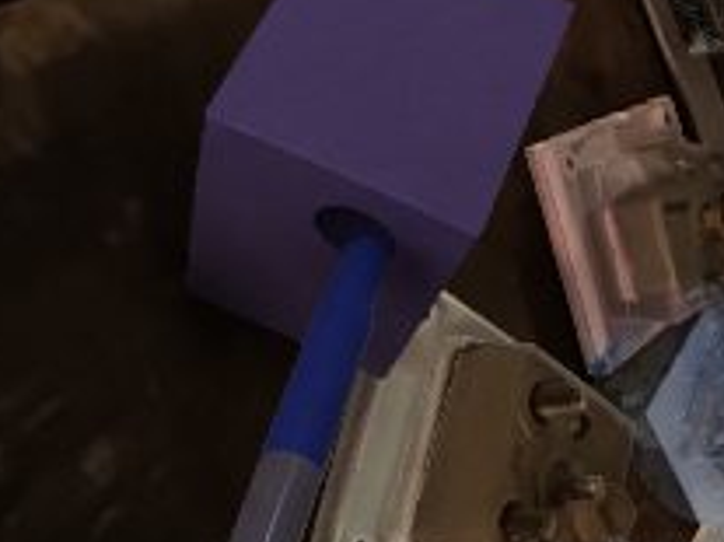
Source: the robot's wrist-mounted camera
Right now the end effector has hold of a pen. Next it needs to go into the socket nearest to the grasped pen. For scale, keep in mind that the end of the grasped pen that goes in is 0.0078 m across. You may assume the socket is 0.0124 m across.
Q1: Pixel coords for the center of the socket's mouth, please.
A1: [355, 233]
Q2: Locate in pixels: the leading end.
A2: [369, 248]
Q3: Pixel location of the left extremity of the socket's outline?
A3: [314, 215]
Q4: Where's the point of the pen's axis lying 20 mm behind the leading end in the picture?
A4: [329, 358]
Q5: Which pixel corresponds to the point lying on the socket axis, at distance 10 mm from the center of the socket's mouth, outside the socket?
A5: [328, 290]
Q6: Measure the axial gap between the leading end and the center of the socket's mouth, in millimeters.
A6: 3.2 mm
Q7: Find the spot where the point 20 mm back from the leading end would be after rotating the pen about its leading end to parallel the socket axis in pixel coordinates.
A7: [313, 369]
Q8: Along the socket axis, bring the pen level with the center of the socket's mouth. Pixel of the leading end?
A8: [377, 230]
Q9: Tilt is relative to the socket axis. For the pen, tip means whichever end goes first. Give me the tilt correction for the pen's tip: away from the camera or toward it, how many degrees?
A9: Toward the camera, 12°
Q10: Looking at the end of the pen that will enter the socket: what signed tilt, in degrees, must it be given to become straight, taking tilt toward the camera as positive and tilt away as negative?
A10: 12°
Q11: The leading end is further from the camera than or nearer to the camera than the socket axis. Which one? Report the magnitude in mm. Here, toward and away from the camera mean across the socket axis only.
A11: nearer, 3.5 mm
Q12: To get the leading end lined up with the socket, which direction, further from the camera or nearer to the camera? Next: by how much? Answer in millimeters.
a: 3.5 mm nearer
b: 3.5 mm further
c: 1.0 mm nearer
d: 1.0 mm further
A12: b
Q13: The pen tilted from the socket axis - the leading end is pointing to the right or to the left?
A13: left
